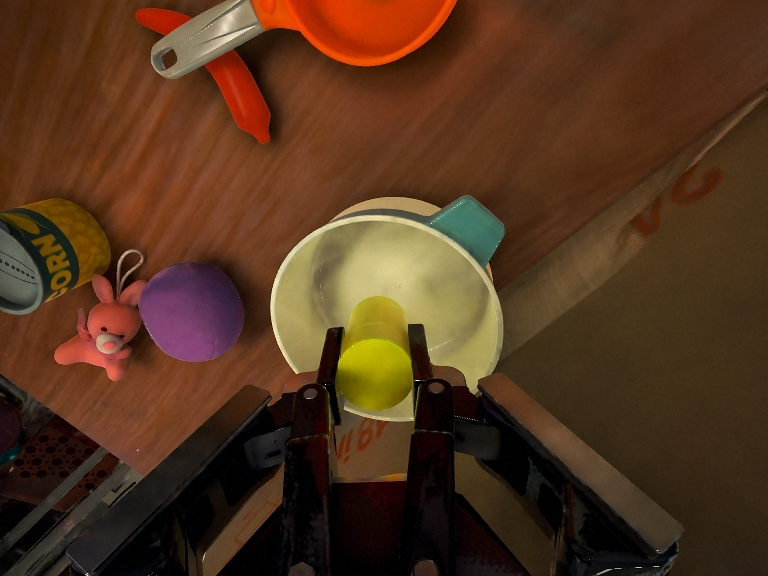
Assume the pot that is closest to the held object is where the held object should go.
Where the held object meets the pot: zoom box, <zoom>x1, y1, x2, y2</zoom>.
<zoom>200, 130, 570, 500</zoom>
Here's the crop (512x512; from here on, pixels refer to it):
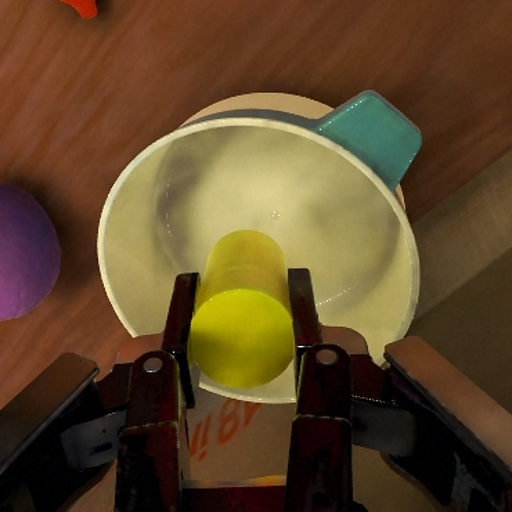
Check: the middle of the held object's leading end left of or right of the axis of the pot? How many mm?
Left, 3 mm
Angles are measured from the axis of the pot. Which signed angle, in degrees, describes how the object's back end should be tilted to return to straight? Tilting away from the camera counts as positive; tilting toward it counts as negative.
+14°
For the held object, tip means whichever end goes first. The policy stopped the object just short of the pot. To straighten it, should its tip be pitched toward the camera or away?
Its tip should be pitched toward the camera.
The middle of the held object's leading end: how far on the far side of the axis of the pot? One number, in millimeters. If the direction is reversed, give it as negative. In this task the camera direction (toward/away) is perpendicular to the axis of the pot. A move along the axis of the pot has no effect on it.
-7
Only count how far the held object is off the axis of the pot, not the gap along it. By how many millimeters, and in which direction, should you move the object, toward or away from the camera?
7 mm away from the camera
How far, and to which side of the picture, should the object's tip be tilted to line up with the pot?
6° to the right
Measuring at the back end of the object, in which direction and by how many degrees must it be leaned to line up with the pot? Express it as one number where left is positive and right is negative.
+6°
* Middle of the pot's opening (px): [250, 278]
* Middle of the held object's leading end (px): [246, 267]
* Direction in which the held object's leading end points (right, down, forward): [0.01, -0.25, 0.97]
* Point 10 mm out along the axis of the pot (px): [245, 292]
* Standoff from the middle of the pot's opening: 4 mm
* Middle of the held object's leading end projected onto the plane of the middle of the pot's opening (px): [248, 262]
